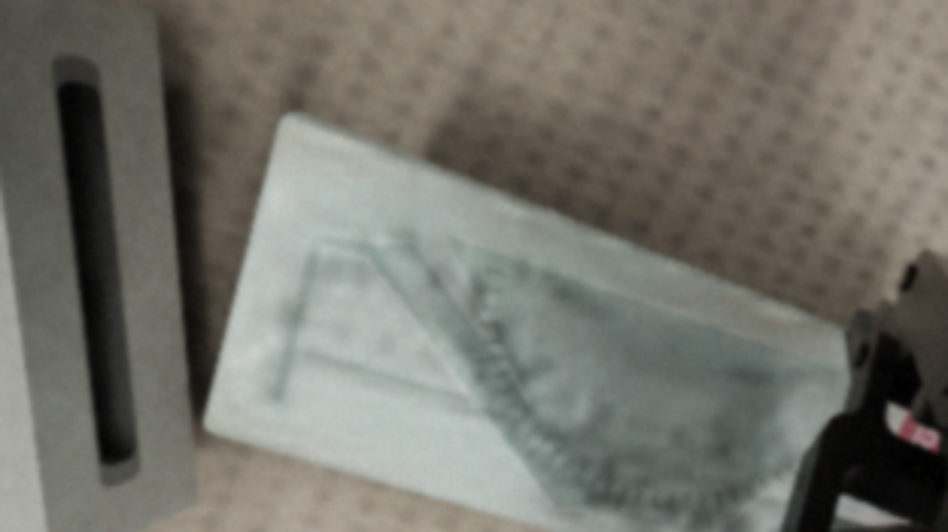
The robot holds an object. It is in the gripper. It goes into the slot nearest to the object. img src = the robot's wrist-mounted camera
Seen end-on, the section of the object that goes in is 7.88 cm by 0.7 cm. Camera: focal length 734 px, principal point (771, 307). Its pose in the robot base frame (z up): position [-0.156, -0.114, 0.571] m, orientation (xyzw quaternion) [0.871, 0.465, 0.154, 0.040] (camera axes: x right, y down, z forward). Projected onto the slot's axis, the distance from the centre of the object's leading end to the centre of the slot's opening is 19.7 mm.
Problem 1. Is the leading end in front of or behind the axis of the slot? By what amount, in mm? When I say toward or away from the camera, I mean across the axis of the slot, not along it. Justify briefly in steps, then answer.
Leading end at (243, 276), slot at (99, 282)
Gap along the axis ≈ 19.7 mm
Pushed straight in, it lands at (166, 267)
Its miss has a component of 63.1 px away from the viewer
Scale that way ≈ 4.69 px/mm
Offset = 63.1 / 4.69 = 13.5 mm
Final answer: behind, 13.5 mm

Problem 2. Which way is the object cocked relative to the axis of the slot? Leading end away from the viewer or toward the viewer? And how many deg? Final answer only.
toward, 23 degrees

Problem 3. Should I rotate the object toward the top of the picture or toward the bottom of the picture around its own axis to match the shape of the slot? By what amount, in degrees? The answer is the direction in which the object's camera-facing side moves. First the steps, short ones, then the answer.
Across its leading end, its midline runs from (205, 424) to (285, 109)
Matched to the slot, that would run from (198, 429) to (292, 109)
So it's rolled about 4° toward the bottom of the picture
Final answer: up, 4 degrees

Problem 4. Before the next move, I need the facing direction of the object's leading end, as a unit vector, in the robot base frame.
[-0.83, -0.56, -0.08]

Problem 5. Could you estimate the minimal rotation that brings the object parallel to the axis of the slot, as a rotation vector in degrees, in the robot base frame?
[10, -17, 18]

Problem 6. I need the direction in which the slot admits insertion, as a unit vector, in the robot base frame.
[-0.55, -0.74, -0.39]

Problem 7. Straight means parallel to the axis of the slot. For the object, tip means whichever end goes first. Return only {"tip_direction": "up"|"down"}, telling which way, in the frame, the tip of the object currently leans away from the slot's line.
{"tip_direction": "up"}

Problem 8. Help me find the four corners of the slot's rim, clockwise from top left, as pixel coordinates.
(55, 79), (98, 84), (137, 456), (101, 470)

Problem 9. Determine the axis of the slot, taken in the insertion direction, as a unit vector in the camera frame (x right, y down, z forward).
[-0.98, -0.11, 0.15]

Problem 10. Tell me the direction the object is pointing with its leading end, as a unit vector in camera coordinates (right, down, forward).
[-0.91, -0.36, -0.22]

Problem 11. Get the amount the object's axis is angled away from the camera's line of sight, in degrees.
68 degrees

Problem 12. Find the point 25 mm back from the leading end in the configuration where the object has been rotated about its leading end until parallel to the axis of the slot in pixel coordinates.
(344, 288)

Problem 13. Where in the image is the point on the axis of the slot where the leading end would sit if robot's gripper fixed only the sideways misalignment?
(182, 292)

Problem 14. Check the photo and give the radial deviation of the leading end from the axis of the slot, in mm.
14.3 mm

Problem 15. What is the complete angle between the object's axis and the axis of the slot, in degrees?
26 degrees
